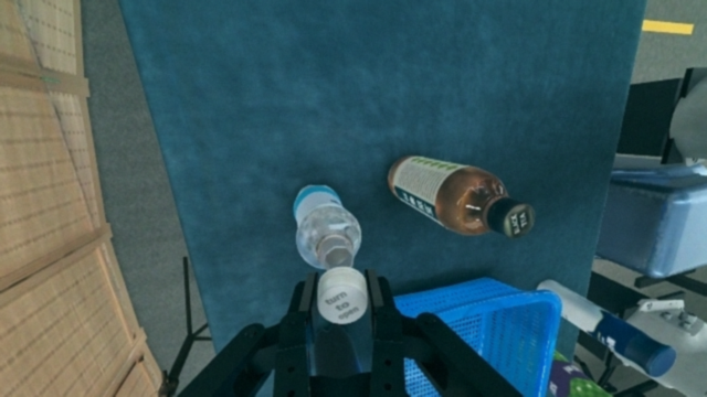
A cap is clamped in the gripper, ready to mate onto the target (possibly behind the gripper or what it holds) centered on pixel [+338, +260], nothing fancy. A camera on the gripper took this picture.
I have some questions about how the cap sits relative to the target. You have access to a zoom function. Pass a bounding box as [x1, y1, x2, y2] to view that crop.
[290, 210, 410, 330]
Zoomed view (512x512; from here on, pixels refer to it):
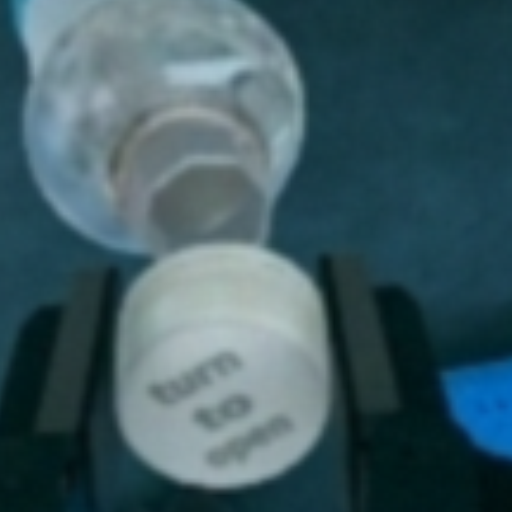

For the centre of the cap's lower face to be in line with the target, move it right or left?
right

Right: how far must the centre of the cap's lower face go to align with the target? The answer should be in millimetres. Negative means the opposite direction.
4.1

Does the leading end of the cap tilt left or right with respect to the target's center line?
right

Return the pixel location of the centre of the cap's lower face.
(222, 327)

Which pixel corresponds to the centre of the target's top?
(207, 216)

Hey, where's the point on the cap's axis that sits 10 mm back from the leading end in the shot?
(222, 375)

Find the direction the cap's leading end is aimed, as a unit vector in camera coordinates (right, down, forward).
[-0.04, -0.35, 0.93]

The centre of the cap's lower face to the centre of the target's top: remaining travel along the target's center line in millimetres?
34.1 mm

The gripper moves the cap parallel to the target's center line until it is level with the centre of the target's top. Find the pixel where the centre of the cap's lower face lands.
(183, 219)
